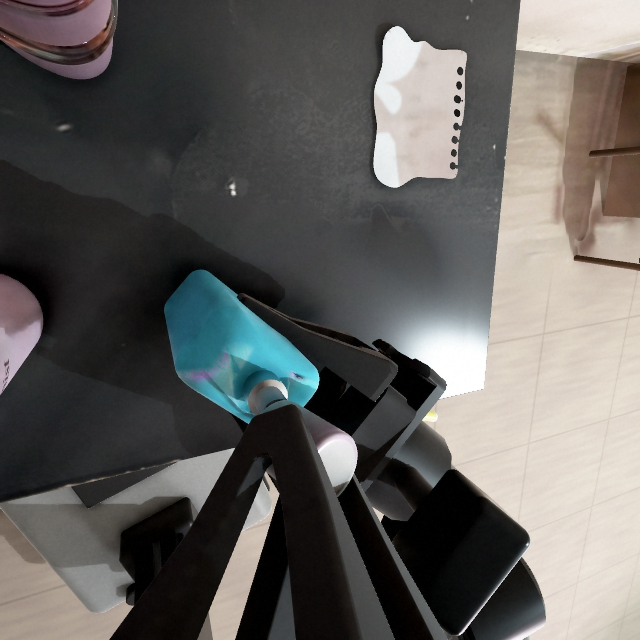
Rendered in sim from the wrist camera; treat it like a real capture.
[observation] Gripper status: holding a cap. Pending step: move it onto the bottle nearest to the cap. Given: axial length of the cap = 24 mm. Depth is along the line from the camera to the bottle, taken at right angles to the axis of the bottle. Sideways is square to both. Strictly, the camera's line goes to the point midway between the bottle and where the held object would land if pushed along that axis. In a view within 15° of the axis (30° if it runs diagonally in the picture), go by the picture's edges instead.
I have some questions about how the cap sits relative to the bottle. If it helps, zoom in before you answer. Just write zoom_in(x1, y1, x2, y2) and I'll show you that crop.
zoom_in(210, 380, 360, 530)
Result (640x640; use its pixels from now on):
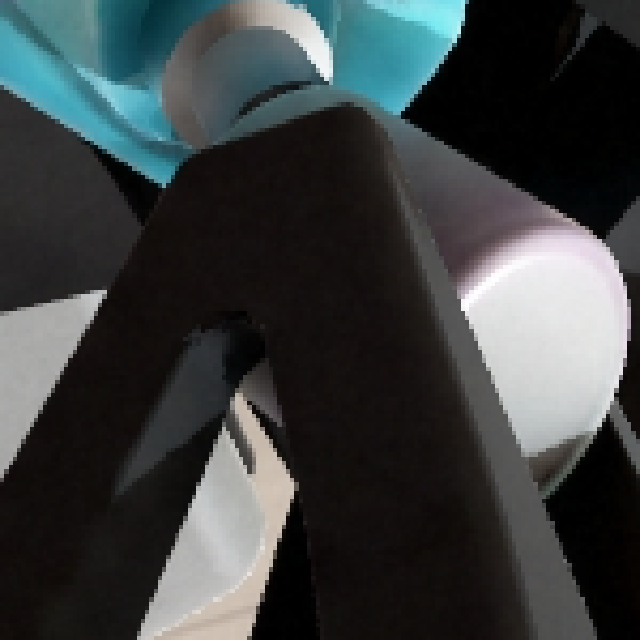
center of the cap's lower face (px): (289,226)
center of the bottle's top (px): (288,143)
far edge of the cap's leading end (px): (338,321)
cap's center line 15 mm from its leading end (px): (421,322)
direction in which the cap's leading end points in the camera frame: [-0.65, -0.22, 0.73]
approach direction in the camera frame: [-0.37, -0.26, 0.89]
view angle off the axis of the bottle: 32°
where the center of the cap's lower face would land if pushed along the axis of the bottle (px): (264,183)
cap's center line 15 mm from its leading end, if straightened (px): (355,343)
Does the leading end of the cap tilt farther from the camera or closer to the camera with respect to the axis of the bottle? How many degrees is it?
9° closer
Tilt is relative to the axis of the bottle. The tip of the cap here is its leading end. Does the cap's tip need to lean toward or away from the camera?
It needs to lean away from the camera.
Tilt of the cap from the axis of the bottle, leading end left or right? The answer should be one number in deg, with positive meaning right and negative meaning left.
-17
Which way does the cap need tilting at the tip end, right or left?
Right
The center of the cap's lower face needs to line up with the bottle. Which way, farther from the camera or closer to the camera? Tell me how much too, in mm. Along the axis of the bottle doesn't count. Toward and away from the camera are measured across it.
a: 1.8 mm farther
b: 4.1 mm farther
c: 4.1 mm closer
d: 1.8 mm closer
d
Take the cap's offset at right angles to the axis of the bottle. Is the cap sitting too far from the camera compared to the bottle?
Yes
